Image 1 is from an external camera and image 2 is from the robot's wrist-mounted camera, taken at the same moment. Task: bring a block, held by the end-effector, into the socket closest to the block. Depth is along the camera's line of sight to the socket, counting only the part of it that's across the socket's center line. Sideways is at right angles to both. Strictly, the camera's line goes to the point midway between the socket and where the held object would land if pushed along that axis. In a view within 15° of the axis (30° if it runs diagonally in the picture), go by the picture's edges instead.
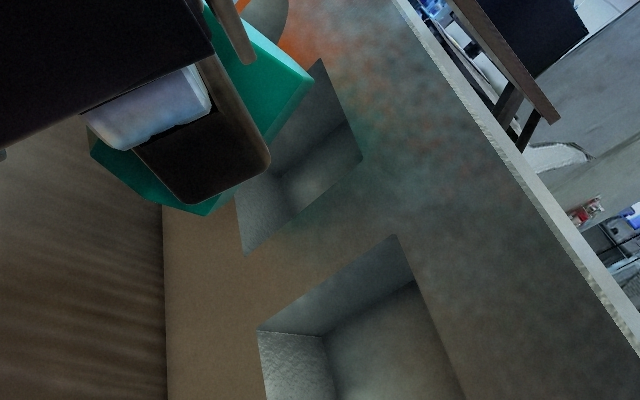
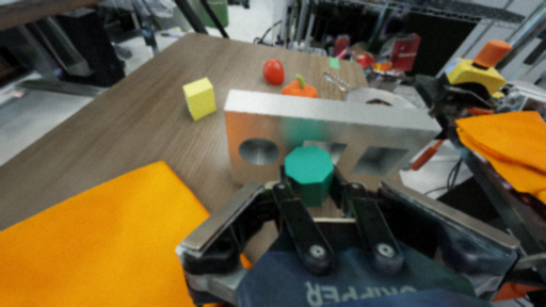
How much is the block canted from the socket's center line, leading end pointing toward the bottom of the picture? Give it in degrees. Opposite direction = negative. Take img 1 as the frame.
-0.2
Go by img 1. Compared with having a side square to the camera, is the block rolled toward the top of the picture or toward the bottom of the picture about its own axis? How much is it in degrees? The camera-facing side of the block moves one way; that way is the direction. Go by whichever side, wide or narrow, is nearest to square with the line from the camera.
16.2° down
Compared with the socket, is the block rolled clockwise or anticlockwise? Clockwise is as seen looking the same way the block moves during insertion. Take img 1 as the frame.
Anticlockwise
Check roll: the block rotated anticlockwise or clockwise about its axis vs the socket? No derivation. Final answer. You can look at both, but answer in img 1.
Anticlockwise
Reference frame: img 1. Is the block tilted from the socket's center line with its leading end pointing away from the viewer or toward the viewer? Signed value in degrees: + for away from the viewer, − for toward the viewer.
1.5
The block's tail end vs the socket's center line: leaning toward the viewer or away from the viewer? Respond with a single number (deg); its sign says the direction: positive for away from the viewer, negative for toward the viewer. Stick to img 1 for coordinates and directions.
-1.5
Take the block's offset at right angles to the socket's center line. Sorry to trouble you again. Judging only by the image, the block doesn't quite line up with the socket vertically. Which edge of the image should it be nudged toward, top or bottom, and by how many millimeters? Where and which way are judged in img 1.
Bottom, 3 mm
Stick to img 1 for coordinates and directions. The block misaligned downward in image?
No
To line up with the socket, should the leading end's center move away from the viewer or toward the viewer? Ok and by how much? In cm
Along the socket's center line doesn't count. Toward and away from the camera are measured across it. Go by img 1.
1.2 cm toward
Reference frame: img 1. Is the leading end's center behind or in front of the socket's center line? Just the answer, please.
Behind
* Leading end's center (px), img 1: (259, 131)
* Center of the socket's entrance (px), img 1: (282, 156)
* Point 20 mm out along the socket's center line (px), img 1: (216, 124)
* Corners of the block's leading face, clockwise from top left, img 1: (290, 56), (318, 83), (229, 206), (211, 170)
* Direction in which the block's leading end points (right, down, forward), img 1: [0.67, 0.28, 0.69]
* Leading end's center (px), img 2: (306, 160)
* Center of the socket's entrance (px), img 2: (319, 157)
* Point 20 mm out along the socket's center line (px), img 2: (322, 175)
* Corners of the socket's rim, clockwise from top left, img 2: (304, 140), (347, 144), (331, 171), (295, 168)
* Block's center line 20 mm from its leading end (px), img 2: (309, 178)
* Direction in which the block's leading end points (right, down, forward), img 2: [0.00, -0.75, 0.66]
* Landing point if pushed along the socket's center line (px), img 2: (306, 158)
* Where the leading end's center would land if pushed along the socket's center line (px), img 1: (266, 134)
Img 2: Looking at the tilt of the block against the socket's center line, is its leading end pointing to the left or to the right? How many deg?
1.5° left
